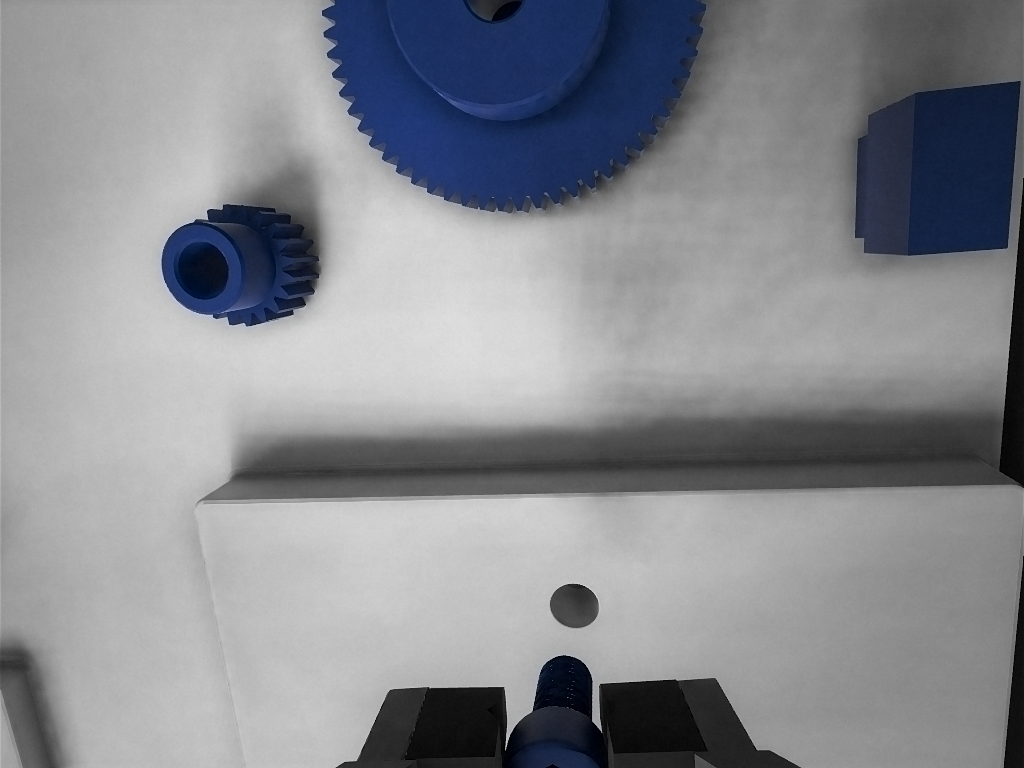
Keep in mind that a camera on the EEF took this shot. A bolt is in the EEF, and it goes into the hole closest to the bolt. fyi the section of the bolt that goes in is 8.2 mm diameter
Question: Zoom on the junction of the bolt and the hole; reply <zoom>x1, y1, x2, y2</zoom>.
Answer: <zoom>370, 508, 630, 768</zoom>
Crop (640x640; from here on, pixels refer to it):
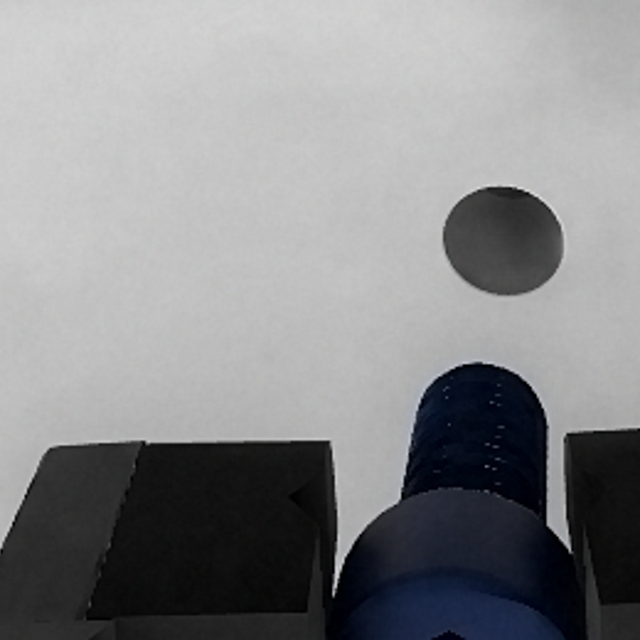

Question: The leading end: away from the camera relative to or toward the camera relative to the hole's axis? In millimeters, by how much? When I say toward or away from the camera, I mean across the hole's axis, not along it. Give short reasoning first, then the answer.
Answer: Leading end at (481, 424), hole at (503, 241)
Gap along the axis ≈ 21.7 mm
Pushed straight in, it lands at (500, 234)
Its miss has a component of 6.9 px toward the camera
Scale that way ≈ 11.76 px/mm
Offset = 6.9 / 11.76 = 0.6 mm
Answer: Toward, 0.6 mm

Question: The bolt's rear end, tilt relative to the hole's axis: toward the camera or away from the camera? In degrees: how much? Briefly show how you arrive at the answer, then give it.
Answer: If it were straight, the bolt would be seen about 38° from end-on
It's seen about 26° from end-on
Its rear end leans 38 - 26 = 12° toward the camera, so its leading end points away from the camera
Answer: Toward, 12°
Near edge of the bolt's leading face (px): (487, 358)
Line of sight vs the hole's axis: 32°
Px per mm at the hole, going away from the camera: 11.7
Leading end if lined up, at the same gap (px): (485, 432)
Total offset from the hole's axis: 0.7 mm
